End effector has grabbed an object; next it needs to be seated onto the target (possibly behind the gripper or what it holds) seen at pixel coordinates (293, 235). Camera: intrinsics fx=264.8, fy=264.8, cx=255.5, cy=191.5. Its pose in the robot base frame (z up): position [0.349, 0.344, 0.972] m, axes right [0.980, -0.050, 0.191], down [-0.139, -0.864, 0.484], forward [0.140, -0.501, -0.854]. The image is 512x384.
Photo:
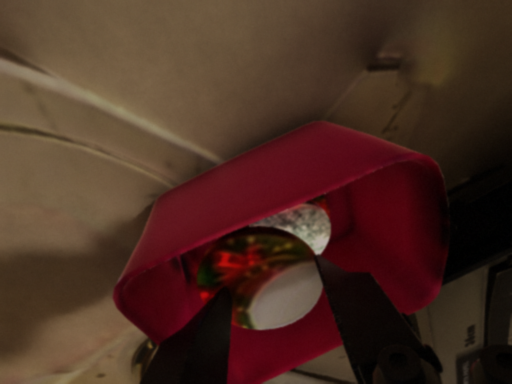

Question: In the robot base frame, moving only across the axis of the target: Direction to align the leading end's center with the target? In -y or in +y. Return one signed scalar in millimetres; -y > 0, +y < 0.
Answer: 3.4
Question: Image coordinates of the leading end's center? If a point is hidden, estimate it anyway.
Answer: [259, 279]
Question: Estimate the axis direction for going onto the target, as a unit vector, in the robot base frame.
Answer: [0.00, 0.00, -1.00]
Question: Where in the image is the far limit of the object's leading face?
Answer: [276, 322]
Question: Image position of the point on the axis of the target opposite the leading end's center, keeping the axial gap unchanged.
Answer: [313, 274]
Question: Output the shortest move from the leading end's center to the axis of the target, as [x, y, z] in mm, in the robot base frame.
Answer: [24.3, -3.4, 0.0]
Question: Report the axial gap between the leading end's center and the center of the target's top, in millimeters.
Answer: 28.1 mm
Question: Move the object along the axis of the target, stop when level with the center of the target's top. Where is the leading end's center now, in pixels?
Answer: [248, 237]
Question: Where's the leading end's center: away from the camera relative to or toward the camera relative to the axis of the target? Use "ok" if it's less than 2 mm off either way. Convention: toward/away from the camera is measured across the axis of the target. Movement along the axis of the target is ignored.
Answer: toward
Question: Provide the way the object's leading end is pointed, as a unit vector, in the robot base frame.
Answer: [0.20, -0.12, -0.97]
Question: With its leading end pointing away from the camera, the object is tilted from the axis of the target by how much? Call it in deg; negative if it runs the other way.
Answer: 10
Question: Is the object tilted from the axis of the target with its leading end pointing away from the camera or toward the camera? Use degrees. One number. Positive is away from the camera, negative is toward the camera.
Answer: 10
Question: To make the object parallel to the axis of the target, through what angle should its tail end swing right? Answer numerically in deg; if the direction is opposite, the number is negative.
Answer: 9
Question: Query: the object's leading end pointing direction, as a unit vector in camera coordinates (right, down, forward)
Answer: [0.02, -0.39, 0.92]
